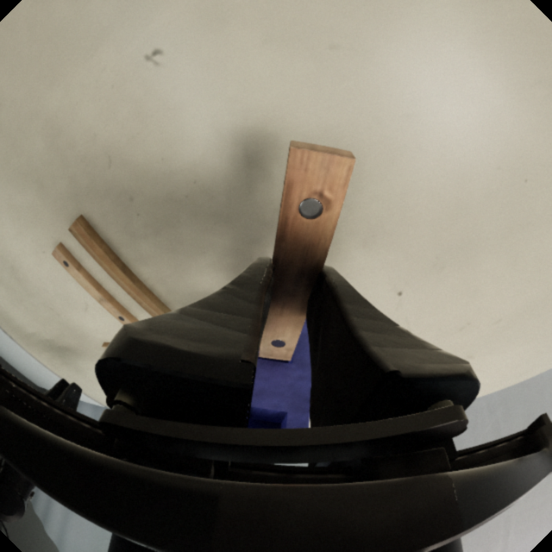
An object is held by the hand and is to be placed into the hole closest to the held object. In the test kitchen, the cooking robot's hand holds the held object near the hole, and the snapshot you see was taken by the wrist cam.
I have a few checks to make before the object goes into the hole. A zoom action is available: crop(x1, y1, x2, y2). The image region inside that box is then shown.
crop(190, 260, 320, 390)
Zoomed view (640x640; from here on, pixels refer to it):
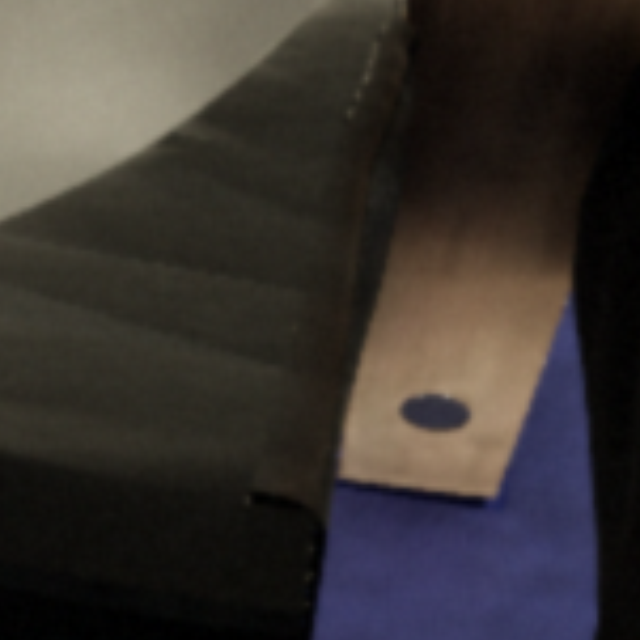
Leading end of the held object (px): (418, 461)

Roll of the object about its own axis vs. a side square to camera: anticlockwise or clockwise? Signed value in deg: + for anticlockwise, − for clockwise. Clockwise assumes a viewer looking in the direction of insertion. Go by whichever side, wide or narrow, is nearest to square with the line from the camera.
7

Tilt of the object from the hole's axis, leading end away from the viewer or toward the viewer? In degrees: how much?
0°

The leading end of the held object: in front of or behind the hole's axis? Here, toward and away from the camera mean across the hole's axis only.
In front

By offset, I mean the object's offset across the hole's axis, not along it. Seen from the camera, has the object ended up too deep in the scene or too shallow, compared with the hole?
Too shallow
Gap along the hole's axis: 1.0 mm

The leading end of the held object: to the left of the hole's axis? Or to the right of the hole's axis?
Right
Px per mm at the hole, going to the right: 8.8
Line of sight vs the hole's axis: 30°
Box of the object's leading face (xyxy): [336, 424, 498, 499]
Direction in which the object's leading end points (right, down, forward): [-0.12, 0.71, 0.69]
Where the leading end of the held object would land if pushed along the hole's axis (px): (417, 466)
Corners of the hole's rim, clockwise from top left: (316, 385), (514, 416), (505, 512), (297, 479)
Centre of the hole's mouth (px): (408, 448)
